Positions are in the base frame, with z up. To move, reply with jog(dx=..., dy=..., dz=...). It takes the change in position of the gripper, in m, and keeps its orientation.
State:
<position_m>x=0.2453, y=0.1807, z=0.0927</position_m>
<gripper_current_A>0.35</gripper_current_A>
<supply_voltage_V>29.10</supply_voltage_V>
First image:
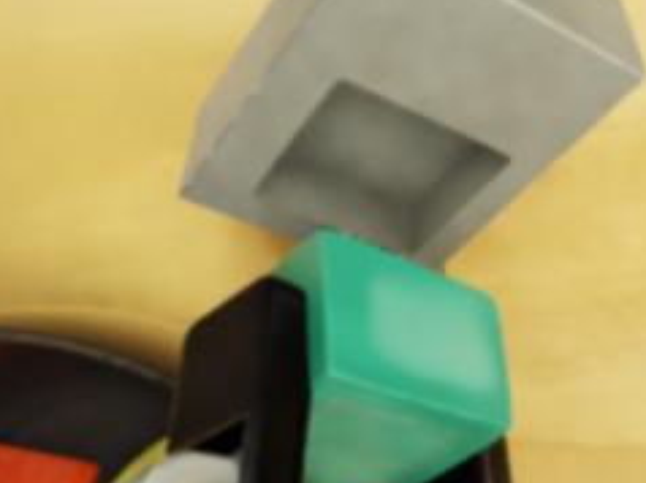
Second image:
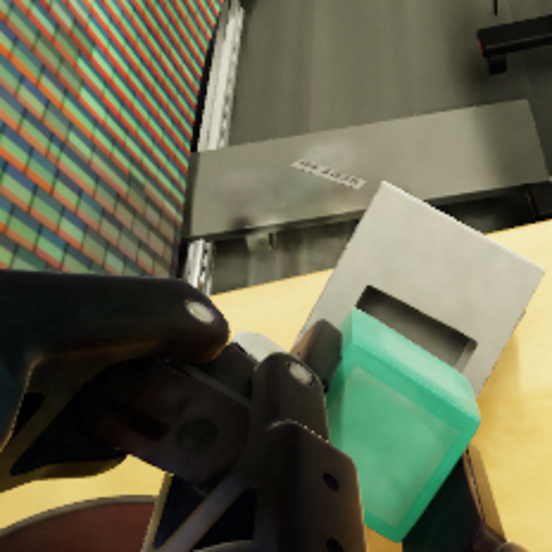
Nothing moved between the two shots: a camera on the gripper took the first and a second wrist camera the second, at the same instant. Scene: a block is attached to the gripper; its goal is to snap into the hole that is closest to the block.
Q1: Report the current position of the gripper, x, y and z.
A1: x=0.2453, y=0.1807, z=0.0927
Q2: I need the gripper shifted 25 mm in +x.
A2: jog(dx=0.0250, dy=0.0000, dz=0.0000)
